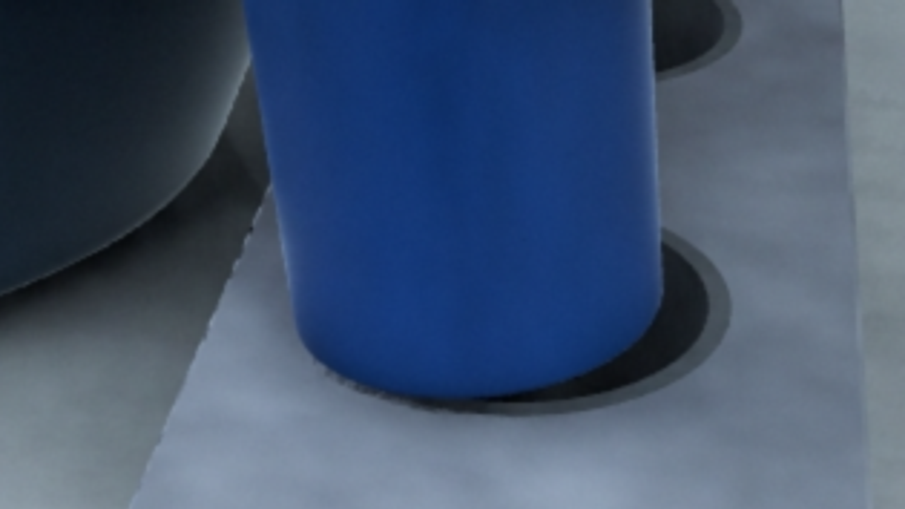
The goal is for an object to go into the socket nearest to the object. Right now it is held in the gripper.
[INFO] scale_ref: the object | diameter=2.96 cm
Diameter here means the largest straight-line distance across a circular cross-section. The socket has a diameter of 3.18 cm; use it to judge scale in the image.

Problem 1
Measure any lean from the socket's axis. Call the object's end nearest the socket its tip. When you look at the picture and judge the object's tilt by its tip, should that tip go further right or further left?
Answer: The tip should go further left.

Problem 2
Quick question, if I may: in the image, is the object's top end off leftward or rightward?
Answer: It is off 5° leftward.

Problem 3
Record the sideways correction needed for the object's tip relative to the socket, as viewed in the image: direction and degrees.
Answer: Left, 5°

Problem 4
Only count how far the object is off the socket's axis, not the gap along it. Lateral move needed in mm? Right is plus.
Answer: 3 mm

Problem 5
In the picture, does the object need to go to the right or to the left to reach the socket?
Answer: It needs to go to the right.

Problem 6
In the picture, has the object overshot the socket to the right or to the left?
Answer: It has overshot to the left.

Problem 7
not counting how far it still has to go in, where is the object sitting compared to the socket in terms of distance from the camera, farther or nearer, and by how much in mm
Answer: nearer, 3 mm

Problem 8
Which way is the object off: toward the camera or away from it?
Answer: Toward the camera, 3 mm.
